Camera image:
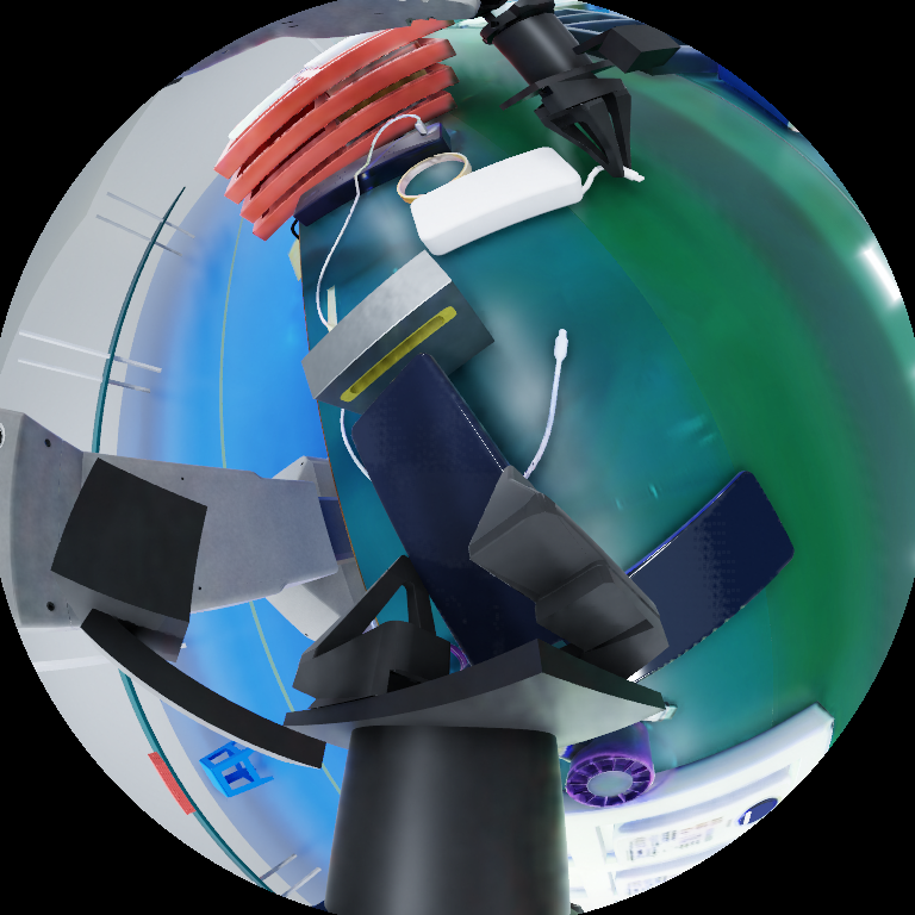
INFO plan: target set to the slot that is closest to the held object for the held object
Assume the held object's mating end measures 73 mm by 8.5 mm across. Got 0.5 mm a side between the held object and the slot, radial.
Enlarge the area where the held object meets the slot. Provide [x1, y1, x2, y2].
[170, 250, 710, 790]
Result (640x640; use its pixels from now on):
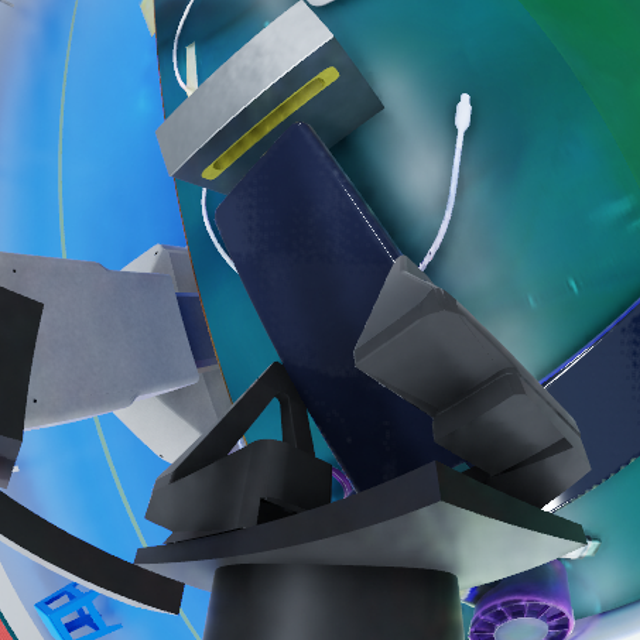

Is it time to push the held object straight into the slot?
Not yet. Swing the held object's rear end 2 deg left and 6 deg farther from the camera, pivoting on its leading end. Roll it 7 deg clockwise, as seen from its rear end. Shift the held object 1.5 cm right and 0.9 cm closer to the camera. Then slide it straight in.
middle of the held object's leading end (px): (255, 168)
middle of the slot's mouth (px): (266, 125)
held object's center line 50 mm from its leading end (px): (298, 245)
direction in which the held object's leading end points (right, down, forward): [-0.49, -0.78, 0.39]
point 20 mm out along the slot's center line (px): (281, 153)
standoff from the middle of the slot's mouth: 1.5 cm
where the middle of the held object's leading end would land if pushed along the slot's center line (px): (245, 147)
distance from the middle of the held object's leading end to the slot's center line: 1.8 cm
